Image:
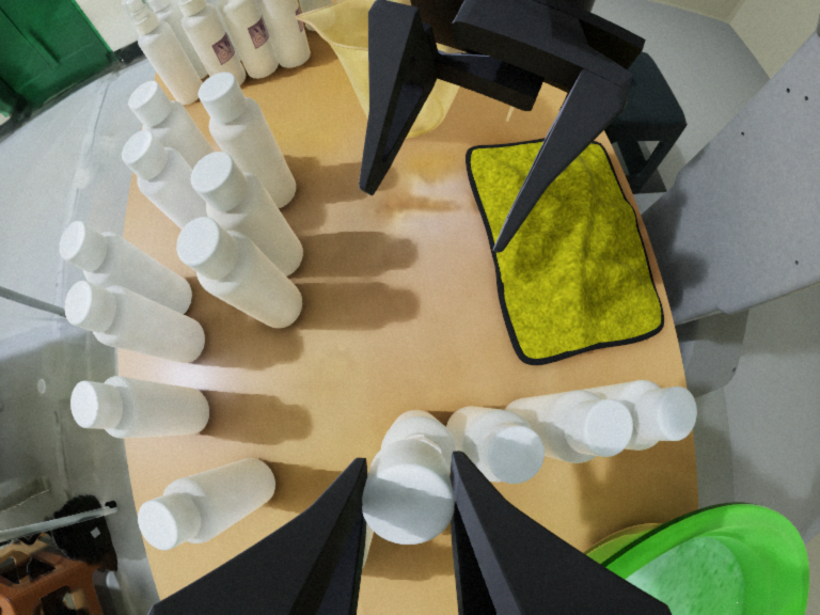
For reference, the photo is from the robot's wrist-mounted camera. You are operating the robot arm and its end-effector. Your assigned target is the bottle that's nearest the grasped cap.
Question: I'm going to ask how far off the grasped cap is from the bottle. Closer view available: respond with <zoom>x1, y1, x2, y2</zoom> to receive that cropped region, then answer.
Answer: <zoom>330, 380, 470, 520</zoom>
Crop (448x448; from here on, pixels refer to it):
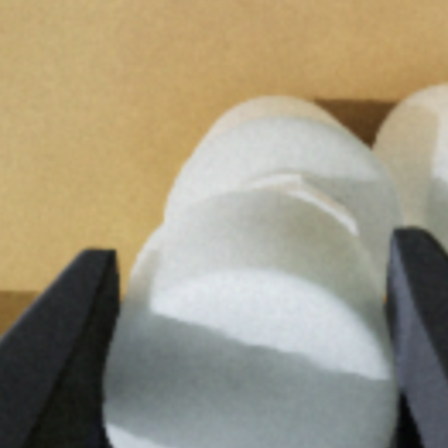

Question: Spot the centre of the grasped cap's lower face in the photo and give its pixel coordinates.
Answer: [254, 307]

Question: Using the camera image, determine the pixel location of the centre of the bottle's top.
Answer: [288, 266]

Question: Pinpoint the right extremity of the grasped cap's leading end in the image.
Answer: [382, 306]

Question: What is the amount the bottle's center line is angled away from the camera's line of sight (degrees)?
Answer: 10 deg

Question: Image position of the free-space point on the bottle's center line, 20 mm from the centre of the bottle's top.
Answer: [292, 295]

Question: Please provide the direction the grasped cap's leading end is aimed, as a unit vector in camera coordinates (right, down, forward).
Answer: [0.01, 0.04, 1.00]

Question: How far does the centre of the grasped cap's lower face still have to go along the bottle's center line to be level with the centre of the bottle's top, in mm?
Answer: Can't tell exactly from nearly end-on: roughly 23 to 40 mm. A side view would help.

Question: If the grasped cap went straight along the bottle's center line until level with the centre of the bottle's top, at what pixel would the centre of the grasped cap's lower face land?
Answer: [255, 252]

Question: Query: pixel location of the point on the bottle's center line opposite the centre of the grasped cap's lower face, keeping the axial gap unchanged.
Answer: [296, 324]

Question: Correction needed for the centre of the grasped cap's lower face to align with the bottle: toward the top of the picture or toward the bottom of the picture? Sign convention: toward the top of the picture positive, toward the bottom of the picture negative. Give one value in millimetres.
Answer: -1.8

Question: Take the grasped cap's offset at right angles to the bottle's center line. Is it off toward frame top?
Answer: Yes

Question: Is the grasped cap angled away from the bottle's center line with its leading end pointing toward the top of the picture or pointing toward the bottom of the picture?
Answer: Up

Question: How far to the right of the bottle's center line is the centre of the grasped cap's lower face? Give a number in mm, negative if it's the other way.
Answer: -4.2
